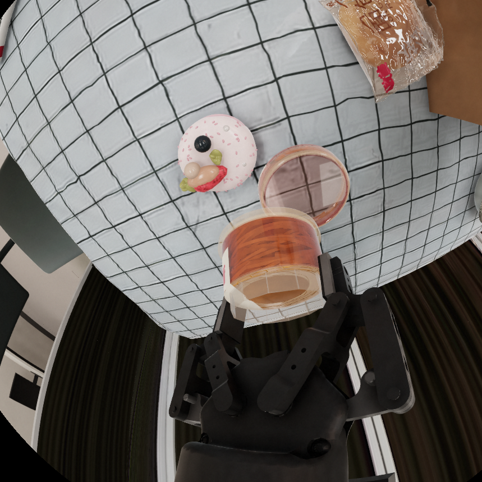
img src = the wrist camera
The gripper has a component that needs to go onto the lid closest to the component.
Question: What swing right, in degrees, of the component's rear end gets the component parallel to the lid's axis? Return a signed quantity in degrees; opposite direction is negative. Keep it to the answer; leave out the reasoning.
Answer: 2.4
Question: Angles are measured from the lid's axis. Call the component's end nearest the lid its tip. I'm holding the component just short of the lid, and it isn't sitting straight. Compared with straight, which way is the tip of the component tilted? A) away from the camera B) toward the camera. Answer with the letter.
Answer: B
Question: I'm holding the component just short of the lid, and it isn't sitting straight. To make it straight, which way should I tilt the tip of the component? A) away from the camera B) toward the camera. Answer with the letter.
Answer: A
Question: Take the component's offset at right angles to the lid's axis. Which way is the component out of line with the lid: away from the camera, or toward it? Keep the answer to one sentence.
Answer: It is out of line away from the camera.
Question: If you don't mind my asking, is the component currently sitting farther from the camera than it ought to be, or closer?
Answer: farther
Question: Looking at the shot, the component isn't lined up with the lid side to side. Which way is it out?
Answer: Left
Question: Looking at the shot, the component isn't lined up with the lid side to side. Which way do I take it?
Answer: Right
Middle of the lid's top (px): (307, 195)
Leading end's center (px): (269, 241)
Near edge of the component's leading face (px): (253, 209)
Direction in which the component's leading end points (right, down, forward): [-0.13, -0.73, 0.67]
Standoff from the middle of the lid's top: 10.7 mm
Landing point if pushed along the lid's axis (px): (267, 233)
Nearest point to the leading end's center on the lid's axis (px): (311, 202)
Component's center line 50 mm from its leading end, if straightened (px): (278, 291)
